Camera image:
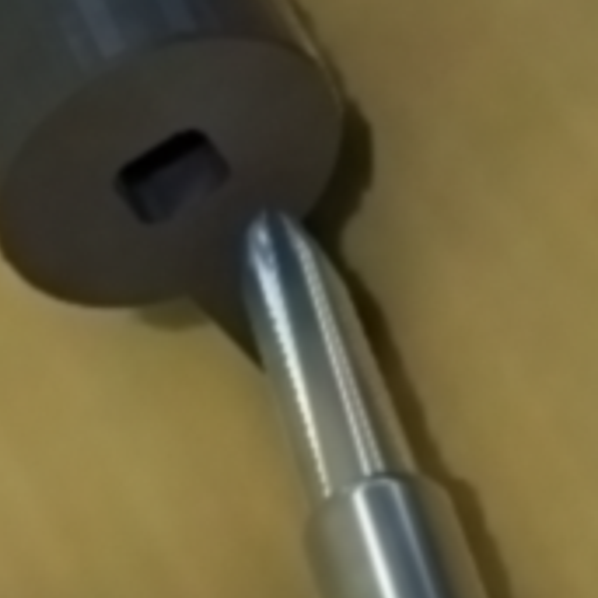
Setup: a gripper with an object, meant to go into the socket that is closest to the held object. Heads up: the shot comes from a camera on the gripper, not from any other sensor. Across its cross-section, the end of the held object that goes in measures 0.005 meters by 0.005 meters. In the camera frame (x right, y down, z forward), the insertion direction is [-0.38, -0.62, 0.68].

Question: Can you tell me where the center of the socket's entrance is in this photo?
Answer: (172, 177)
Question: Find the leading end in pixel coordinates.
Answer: (266, 210)
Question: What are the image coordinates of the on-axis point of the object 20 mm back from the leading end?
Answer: (365, 496)
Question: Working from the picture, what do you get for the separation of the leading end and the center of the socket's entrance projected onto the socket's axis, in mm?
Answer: 2.6 mm
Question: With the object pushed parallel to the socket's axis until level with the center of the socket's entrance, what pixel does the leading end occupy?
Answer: (249, 178)
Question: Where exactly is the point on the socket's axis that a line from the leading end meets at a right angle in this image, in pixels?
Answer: (188, 210)
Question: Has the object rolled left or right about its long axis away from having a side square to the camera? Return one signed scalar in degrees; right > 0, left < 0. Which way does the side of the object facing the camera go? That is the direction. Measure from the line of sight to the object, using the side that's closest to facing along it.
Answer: -14
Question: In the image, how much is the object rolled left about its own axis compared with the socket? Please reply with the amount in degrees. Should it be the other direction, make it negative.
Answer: 4
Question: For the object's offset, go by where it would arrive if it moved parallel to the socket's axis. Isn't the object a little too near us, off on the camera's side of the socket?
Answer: No
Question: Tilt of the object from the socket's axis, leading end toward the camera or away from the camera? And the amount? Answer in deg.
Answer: Away, 2 deg
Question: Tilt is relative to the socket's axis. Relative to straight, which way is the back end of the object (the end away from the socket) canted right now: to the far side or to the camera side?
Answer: Camera side
